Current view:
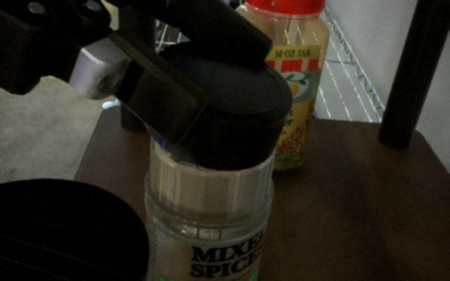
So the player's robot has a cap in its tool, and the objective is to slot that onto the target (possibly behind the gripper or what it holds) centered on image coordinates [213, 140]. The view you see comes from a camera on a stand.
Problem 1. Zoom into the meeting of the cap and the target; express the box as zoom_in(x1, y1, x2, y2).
zoom_in(90, 0, 340, 250)
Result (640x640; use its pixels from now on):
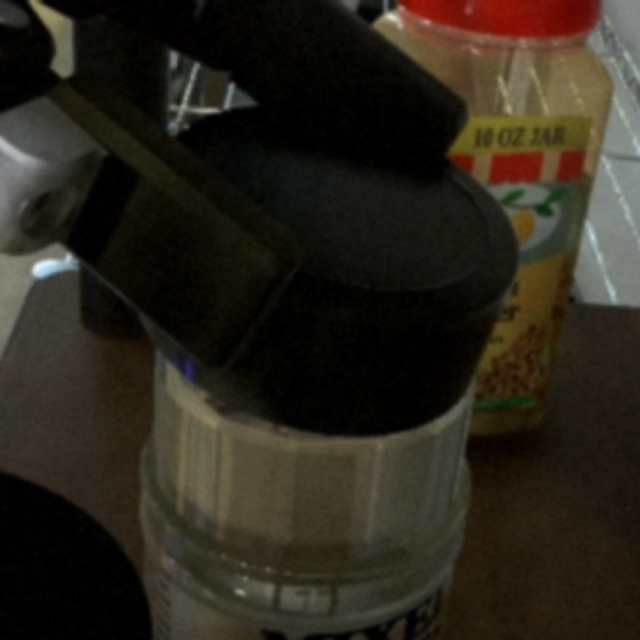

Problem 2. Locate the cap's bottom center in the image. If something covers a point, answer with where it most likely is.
(308, 316)

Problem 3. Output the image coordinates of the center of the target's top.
(317, 358)

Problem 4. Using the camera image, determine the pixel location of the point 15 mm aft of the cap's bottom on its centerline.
(333, 238)

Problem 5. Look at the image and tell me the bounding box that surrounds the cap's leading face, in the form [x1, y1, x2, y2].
[134, 216, 473, 438]

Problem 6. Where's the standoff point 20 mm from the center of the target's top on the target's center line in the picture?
(327, 245)

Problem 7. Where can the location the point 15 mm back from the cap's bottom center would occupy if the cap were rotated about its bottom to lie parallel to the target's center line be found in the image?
(316, 230)

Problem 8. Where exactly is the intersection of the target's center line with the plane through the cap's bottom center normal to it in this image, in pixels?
(320, 318)

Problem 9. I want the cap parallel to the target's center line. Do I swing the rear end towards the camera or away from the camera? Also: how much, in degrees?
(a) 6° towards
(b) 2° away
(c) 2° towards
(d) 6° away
d

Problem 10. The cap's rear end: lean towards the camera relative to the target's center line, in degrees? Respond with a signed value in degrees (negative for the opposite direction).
6

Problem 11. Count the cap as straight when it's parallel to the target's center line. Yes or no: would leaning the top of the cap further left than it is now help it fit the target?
yes

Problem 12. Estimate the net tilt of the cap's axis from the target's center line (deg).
12
